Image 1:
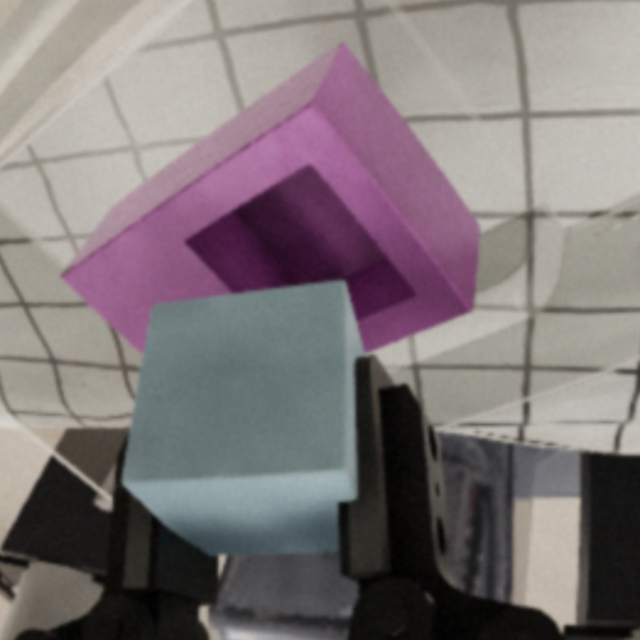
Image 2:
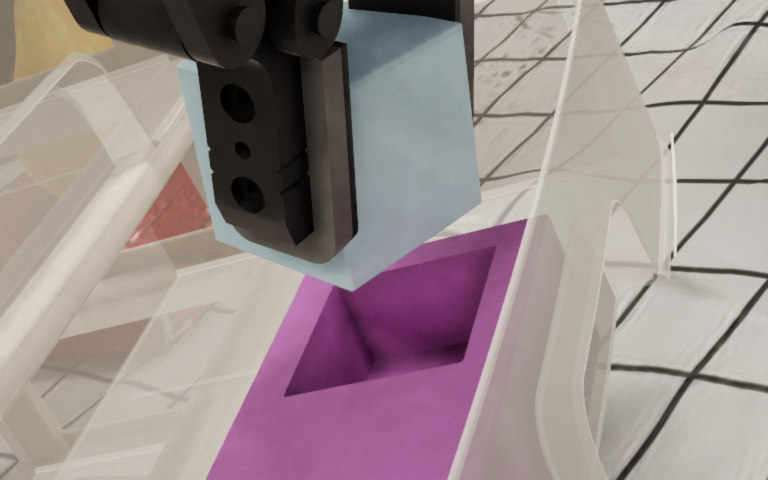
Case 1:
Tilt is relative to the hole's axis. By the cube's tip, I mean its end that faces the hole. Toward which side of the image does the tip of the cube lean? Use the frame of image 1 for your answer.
Left
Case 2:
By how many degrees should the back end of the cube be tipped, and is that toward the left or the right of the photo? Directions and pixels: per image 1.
14°, toward the left.
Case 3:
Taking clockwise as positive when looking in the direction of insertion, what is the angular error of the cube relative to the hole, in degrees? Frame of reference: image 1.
28°
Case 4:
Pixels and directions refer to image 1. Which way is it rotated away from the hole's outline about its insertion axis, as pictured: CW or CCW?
CW
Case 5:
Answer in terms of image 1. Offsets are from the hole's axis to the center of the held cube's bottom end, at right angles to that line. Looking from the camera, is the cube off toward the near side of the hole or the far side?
Far side
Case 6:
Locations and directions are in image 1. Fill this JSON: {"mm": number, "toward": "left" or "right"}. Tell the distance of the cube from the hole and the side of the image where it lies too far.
{"mm": 0.7, "toward": "right"}
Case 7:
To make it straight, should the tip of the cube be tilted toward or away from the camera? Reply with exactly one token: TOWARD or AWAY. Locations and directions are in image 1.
AWAY
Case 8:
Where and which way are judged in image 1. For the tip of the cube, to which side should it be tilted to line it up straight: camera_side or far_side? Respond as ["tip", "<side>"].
["tip", "far_side"]
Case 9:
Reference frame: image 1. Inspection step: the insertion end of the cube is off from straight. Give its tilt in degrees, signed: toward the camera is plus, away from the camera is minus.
7°
